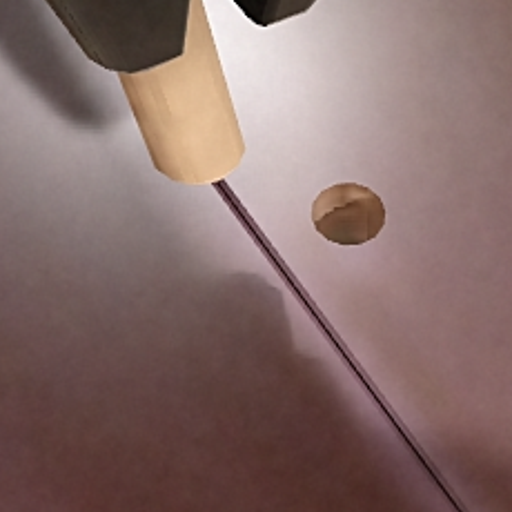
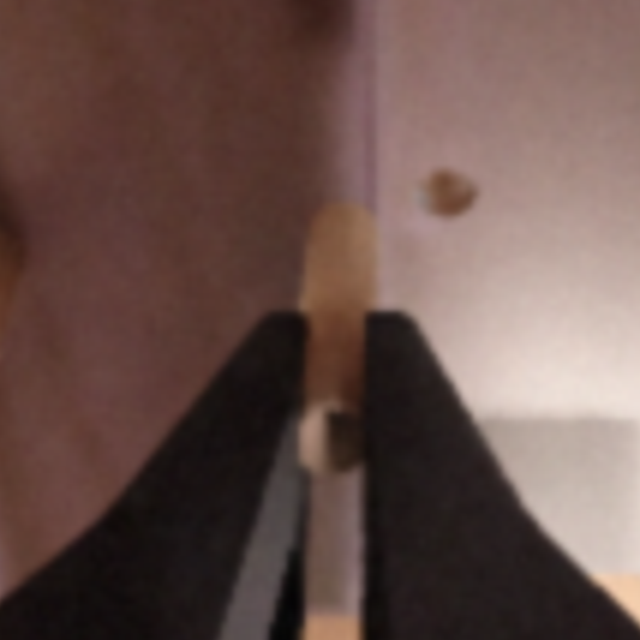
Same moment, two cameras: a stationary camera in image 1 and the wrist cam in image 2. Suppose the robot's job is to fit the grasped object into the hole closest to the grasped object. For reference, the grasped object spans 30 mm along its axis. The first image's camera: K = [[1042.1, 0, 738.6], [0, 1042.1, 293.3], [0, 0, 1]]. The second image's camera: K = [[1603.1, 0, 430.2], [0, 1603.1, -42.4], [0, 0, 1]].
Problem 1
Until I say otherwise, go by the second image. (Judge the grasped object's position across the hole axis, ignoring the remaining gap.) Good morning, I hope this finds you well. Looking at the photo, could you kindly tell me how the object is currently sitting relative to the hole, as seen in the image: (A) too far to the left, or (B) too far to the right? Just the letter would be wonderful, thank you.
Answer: A
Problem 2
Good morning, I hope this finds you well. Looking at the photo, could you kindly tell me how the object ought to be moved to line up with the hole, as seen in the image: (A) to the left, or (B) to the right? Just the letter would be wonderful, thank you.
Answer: B
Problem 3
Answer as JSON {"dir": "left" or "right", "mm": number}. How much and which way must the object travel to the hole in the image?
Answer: {"dir": "right", "mm": 8}
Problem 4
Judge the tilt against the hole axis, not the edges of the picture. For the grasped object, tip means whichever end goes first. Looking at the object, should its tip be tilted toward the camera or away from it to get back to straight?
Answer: toward
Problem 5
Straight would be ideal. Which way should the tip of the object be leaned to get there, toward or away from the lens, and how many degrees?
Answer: Toward the lens, 15°
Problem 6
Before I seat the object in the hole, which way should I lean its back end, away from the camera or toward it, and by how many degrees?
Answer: Away from the camera, by 15 degrees.
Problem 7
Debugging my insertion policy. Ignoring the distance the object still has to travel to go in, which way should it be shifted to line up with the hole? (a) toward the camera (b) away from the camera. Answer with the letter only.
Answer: b
